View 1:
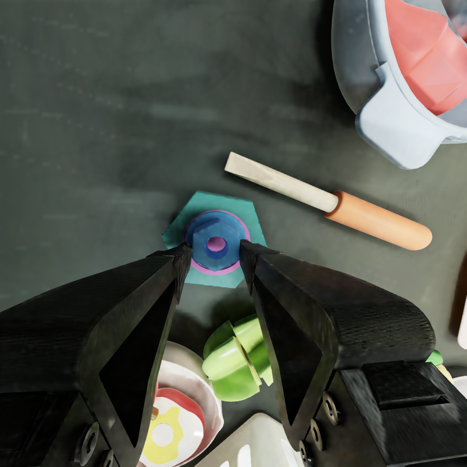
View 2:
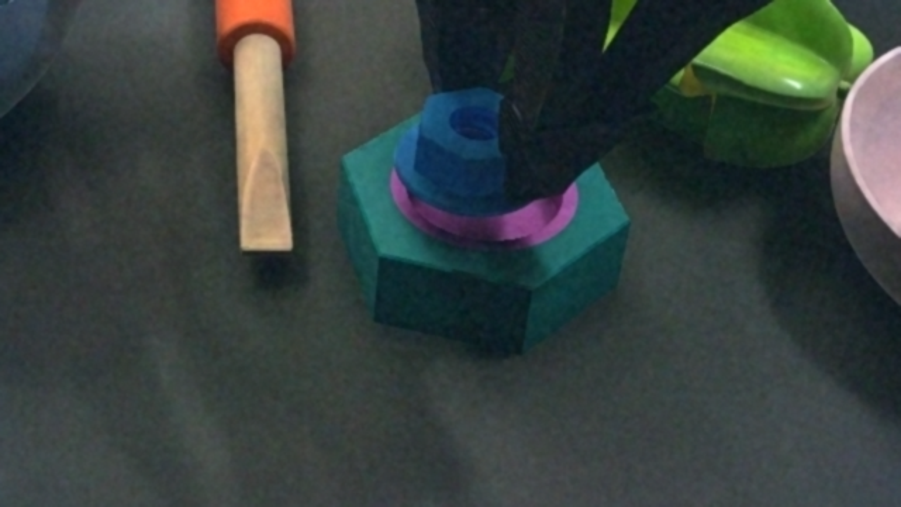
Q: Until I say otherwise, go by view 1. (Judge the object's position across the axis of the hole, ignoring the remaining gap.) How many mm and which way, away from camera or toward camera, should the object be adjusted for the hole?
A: 4.6 mm away from the camera.

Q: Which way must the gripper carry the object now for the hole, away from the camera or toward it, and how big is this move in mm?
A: Away from the camera, 4.6 mm.

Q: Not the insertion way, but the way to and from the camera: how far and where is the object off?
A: 4.6 mm too close to the camera
